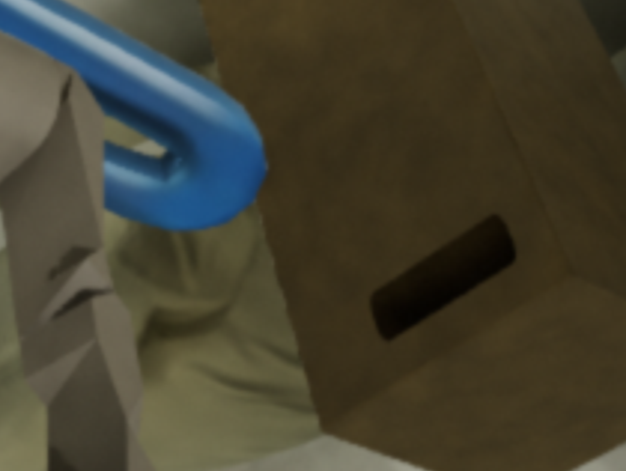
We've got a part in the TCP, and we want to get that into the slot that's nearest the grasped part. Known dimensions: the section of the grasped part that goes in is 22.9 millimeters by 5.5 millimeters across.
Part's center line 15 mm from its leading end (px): (159,146)
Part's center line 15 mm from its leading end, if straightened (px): (166,158)
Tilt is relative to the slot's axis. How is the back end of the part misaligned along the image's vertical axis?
Tilted up
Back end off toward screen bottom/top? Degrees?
Toward screen top, 4°
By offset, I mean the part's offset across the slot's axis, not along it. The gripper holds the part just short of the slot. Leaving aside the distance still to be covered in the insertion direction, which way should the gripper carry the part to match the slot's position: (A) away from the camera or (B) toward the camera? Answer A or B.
B
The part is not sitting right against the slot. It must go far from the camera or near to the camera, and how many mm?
Near to the camera, by 3.0 mm.
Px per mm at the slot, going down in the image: 7.2
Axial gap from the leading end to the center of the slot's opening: 0.0345 m
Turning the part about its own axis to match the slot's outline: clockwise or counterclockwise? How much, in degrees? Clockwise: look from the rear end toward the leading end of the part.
11 degrees clockwise
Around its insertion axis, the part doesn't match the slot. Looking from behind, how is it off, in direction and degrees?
Counter-clockwise by 11°
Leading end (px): (249,194)
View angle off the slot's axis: 42 degrees
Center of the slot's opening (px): (440,278)
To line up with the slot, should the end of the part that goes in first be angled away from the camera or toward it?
away
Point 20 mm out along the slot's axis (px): (340,235)
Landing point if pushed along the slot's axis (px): (425,269)
